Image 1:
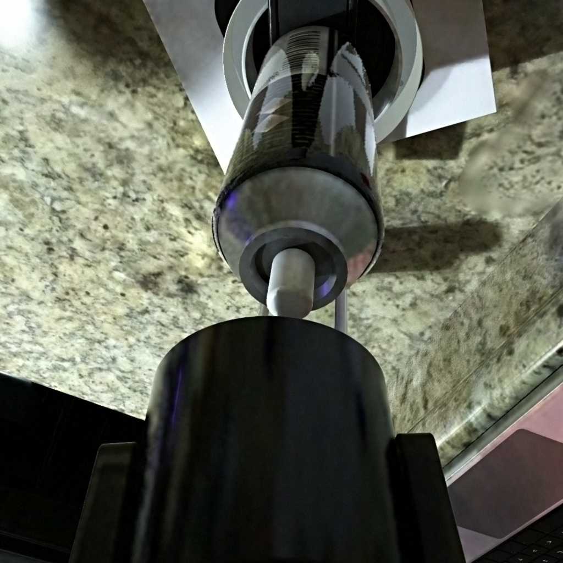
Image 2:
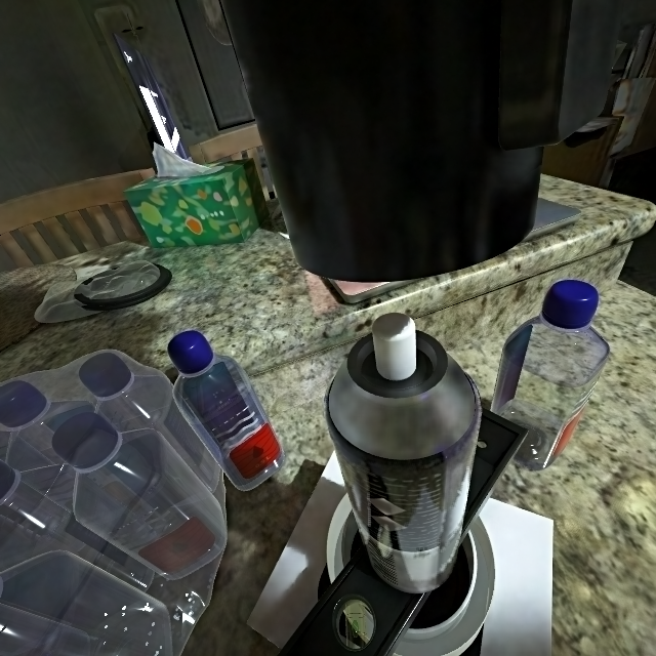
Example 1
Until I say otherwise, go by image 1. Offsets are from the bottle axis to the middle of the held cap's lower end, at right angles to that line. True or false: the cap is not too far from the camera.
False
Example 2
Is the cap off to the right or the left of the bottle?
It's off to the left.
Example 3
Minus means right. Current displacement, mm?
2 mm
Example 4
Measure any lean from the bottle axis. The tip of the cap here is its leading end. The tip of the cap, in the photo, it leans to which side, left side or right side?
left
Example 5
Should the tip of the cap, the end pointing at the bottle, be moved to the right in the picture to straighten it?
Yes
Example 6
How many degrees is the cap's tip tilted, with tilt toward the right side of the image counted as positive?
-5°
